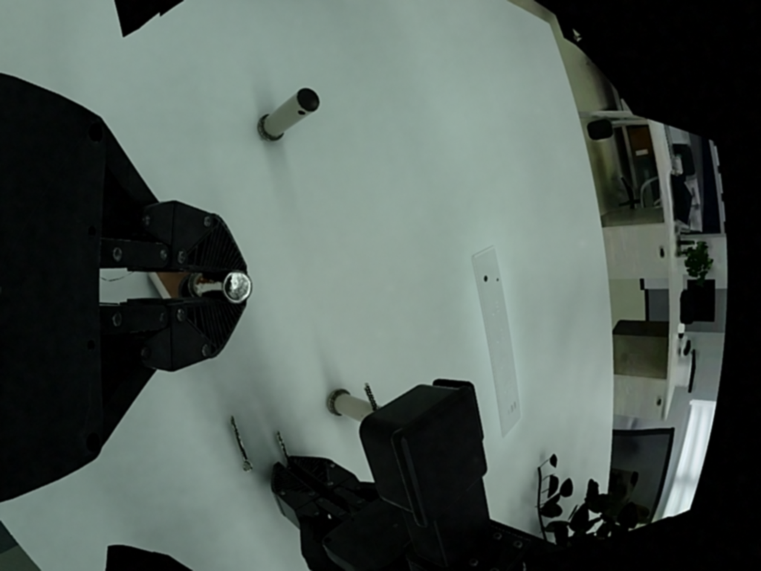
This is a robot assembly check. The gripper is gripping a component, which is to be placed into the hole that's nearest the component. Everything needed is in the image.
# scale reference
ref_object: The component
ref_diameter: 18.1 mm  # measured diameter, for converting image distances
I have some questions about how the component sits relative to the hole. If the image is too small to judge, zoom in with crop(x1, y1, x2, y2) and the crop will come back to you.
crop(140, 240, 250, 350)
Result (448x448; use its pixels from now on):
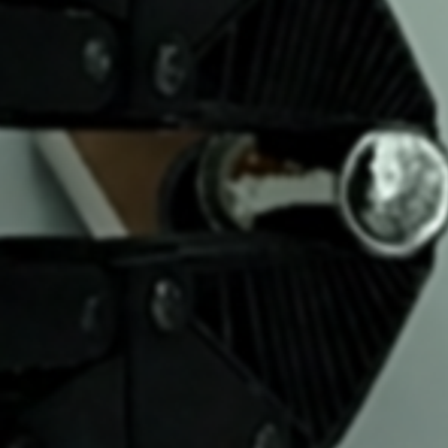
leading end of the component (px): (259, 182)
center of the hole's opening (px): (228, 209)
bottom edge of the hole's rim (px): (229, 270)
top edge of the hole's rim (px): (228, 147)
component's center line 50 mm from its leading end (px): (360, 187)
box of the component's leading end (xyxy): [196, 115, 321, 248]
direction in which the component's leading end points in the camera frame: [-0.63, -0.01, 0.78]
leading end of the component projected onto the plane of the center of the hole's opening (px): (204, 183)
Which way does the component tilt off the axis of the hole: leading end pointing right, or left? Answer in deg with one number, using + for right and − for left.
1.9
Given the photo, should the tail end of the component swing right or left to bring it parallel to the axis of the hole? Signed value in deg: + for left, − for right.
-1.9
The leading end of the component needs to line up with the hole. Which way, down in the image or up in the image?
down
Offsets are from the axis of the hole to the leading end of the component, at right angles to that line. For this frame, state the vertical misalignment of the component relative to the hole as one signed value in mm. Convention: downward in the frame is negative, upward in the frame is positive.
+4 mm
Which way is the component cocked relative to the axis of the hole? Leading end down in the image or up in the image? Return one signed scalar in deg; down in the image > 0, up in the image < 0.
-1.1
